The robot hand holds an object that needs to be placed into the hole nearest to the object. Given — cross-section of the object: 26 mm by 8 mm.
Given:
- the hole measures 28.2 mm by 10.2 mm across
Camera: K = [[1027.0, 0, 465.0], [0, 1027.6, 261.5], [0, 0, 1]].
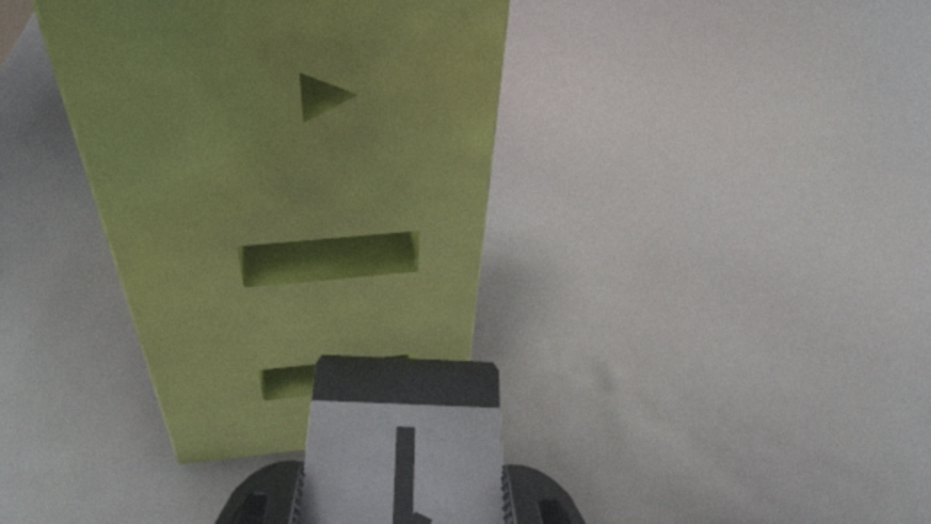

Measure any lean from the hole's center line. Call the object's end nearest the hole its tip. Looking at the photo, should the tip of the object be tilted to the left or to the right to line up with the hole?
To the left.
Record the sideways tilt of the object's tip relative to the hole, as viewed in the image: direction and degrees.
Right, 8.5°
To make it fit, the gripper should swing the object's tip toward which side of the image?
Left
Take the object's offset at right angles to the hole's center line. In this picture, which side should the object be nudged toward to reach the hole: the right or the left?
It should be nudged toward the left.
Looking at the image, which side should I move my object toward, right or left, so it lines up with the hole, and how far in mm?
Left, 9.1 mm
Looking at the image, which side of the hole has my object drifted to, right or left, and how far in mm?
Right, 9.1 mm
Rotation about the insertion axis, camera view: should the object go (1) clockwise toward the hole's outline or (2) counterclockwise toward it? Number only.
2
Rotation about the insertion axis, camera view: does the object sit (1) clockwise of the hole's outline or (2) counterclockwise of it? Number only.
1
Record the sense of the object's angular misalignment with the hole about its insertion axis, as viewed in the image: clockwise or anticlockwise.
clockwise
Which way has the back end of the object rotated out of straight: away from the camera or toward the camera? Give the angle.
Toward the camera, 6.8°
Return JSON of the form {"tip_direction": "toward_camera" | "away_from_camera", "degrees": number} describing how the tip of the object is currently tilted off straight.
{"tip_direction": "away_from_camera", "degrees": 6.8}
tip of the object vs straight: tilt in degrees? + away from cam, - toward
+6.8°
